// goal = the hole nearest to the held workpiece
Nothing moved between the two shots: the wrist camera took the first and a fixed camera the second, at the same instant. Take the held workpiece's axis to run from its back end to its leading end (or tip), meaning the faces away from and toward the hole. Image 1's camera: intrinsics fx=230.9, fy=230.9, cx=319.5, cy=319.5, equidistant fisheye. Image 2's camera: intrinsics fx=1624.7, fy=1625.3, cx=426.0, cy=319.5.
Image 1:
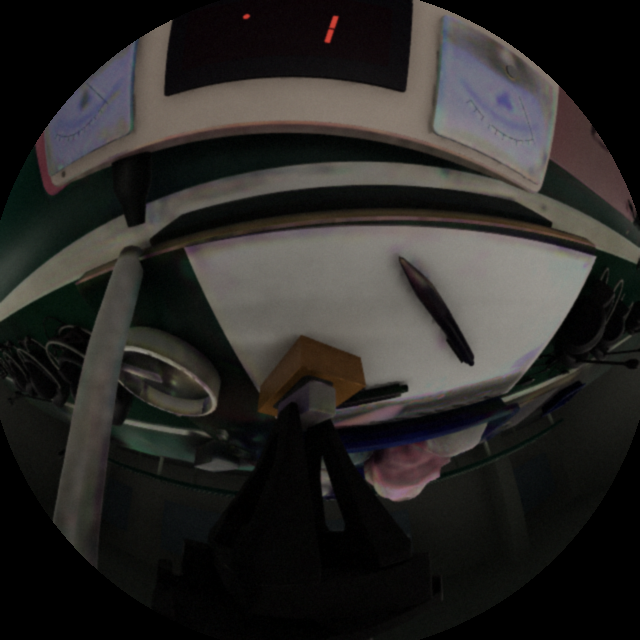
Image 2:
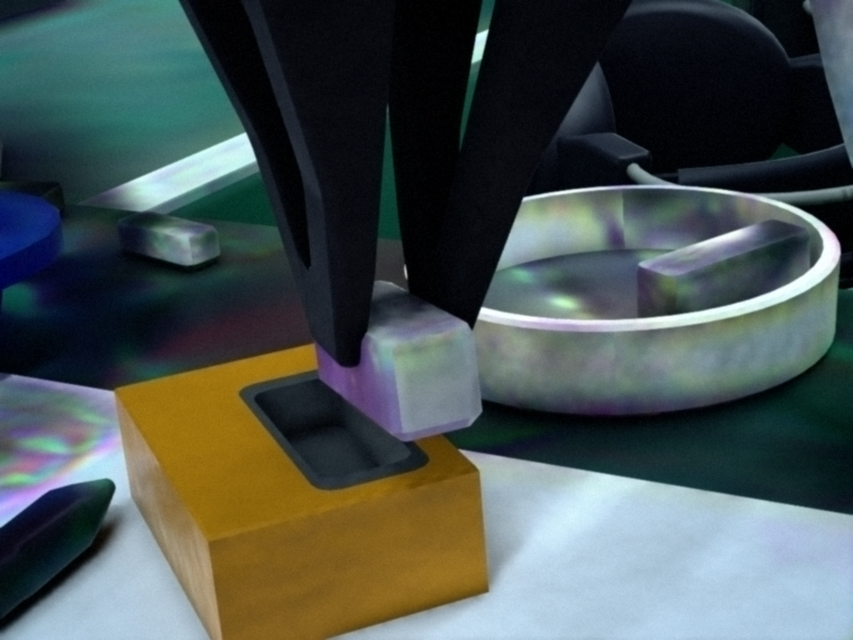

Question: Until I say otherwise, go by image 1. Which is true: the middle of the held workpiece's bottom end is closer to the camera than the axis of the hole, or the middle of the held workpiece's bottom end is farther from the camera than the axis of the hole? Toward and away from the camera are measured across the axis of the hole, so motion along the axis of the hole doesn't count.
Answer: closer
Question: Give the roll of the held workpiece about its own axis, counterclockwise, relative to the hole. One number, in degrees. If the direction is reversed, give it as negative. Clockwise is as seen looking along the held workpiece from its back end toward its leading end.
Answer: 0
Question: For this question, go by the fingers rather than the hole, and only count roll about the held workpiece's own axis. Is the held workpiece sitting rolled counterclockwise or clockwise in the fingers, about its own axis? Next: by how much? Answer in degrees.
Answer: 1° clockwise
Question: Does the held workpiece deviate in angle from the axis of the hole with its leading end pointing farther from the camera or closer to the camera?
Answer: closer
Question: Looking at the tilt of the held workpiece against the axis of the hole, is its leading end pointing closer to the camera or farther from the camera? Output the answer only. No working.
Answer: closer
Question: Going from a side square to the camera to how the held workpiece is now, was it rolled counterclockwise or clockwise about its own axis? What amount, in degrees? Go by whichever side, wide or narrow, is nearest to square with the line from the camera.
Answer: 28° clockwise
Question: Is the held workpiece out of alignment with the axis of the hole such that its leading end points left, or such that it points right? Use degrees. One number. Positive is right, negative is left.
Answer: +3
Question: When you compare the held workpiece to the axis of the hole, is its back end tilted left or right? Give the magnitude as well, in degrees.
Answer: 3° left
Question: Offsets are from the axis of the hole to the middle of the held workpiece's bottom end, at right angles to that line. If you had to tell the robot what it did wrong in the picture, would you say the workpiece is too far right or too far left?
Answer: I'd say it's too far right.
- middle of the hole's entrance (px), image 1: (300, 396)
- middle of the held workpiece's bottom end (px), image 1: (304, 394)
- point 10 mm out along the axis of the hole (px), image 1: (300, 411)
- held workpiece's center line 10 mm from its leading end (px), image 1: (303, 412)
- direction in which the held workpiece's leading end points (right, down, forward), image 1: [0.02, -0.74, 0.67]
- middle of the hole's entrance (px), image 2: (328, 424)
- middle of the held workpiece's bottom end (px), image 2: (397, 405)
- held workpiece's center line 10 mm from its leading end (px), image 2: (390, 344)
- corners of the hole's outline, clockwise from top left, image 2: (249, 394), (334, 374), (416, 457), (321, 481)
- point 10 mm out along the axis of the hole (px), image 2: (322, 368)
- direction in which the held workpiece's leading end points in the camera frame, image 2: [0.12, 0.96, 0.26]
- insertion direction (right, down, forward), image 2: [0.08, 0.93, 0.36]
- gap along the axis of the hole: 8 mm
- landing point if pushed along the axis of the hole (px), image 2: (402, 453)
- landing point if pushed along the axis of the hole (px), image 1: (304, 381)
